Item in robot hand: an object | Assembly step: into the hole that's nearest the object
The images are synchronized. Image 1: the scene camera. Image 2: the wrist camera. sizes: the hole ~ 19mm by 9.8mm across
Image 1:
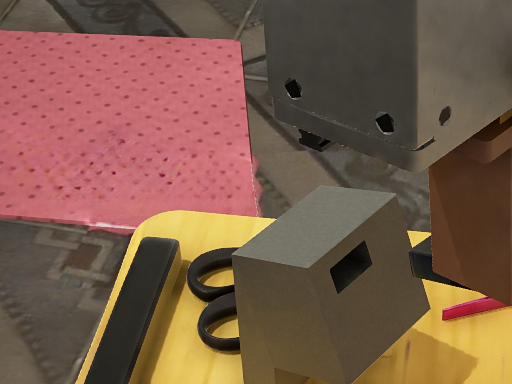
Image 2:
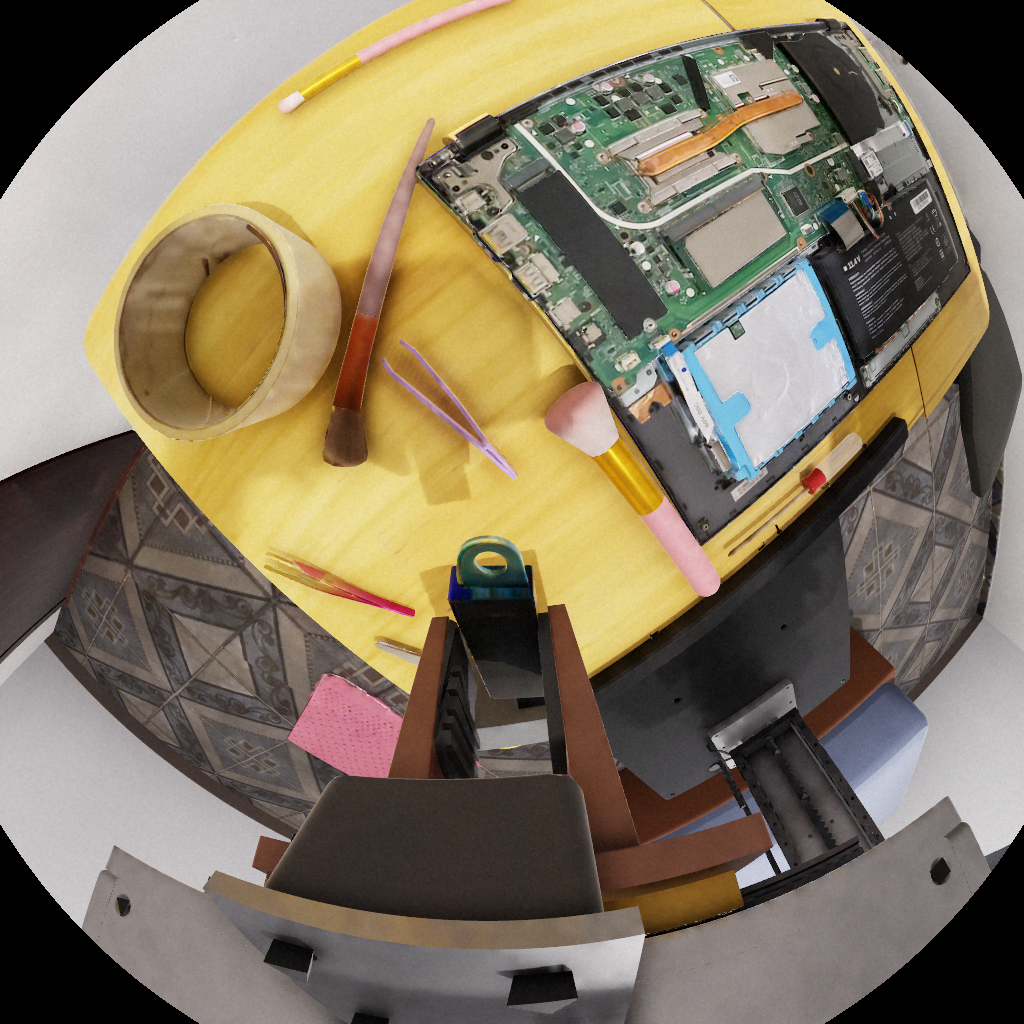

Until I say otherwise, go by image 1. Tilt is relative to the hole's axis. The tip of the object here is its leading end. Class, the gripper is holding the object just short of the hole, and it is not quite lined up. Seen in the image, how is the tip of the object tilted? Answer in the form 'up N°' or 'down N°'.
up 3°

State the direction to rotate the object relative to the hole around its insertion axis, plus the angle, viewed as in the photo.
counterclockwise, 7°

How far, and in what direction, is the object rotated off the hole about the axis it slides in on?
7 degrees clockwise

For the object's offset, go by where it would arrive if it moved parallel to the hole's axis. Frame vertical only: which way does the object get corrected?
Toward the bottom

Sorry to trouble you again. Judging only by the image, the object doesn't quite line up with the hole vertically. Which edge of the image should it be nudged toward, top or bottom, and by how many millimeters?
Bottom, 9 mm

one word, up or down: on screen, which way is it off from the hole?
up
